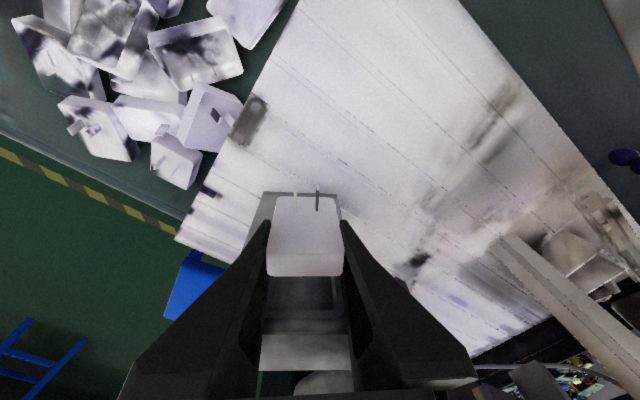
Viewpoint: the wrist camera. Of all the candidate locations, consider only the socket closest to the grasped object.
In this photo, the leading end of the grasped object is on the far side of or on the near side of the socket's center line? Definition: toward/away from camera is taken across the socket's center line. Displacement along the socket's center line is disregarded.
far side

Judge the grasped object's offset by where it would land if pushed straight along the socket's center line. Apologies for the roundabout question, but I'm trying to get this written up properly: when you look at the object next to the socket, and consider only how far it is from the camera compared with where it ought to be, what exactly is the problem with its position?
It's too far from the camera

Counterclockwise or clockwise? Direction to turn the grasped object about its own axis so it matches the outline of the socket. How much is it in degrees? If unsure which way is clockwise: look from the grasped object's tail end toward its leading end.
clockwise, 1 degree

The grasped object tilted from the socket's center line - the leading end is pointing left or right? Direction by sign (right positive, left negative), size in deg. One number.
1

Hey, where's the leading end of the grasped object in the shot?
(305, 240)

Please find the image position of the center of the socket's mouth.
(300, 267)

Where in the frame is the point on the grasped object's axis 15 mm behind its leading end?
(305, 219)

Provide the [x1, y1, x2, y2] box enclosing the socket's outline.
[256, 236, 338, 310]

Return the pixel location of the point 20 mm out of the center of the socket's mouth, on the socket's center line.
(300, 242)

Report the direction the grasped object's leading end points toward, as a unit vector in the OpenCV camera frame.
[-0.06, 0.86, 0.51]

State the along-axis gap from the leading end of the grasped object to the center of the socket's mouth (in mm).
19.6 mm

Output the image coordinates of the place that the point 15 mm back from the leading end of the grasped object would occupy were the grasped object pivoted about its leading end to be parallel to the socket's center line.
(306, 219)

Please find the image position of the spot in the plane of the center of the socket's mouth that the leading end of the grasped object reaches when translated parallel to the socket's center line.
(304, 264)

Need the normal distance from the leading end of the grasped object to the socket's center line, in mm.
3.3 mm
